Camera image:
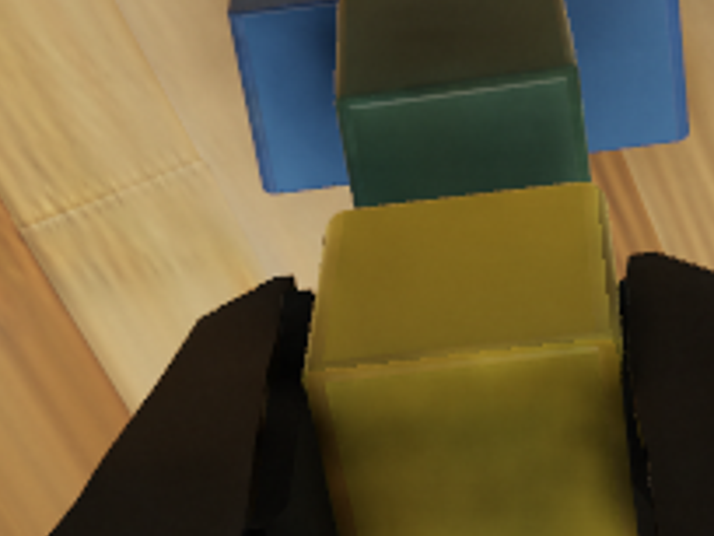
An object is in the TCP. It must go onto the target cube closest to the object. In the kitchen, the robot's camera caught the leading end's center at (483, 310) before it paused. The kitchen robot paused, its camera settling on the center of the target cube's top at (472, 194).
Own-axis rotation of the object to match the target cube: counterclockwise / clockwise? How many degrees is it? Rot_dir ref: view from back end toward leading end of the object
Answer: 1.0 degrees clockwise
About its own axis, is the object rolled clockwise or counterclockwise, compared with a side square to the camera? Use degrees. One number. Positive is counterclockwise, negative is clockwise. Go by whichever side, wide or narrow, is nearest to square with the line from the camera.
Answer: +8.7
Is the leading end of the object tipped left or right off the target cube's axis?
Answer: Right
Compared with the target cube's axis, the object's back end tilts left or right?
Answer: Left
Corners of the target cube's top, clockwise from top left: (332, 101), (578, 66), (603, 281), (372, 314)
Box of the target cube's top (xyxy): [332, 66, 603, 314]
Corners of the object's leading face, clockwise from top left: (323, 207), (603, 174), (634, 408), (371, 437)
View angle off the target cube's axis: 31.7 degrees
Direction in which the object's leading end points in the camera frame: [0.02, -0.41, 0.91]
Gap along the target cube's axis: 23.7 mm
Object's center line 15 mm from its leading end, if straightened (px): (492, 397)
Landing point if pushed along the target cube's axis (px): (471, 196)
